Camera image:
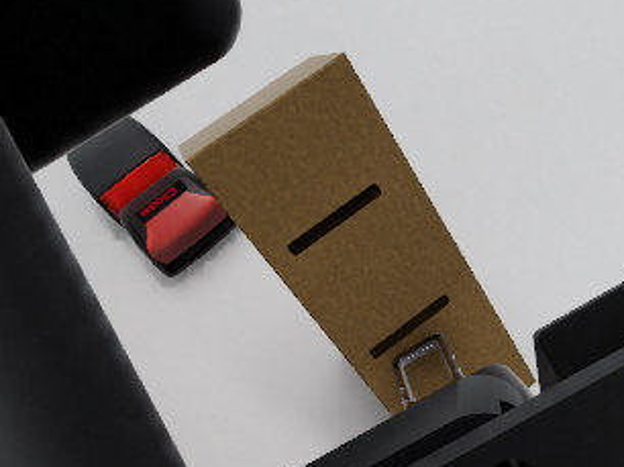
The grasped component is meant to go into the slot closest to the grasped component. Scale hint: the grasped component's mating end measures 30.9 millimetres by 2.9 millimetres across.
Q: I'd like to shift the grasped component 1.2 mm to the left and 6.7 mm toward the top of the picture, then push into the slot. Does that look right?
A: Not yet. Tilt the grasped component's tail end 9° to the right and 9° toward the top of the picture, pivoting on its leading end. Then make that move, and slide it straight in.

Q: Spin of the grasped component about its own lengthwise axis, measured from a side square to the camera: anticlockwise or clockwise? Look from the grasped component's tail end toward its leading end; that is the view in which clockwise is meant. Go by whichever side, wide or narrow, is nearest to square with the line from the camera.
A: Anticlockwise
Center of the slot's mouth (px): (410, 326)
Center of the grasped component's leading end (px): (416, 346)
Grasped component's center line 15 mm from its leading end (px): (425, 370)
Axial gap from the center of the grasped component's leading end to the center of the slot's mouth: 1.5 mm
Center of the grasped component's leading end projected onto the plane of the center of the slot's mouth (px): (414, 344)
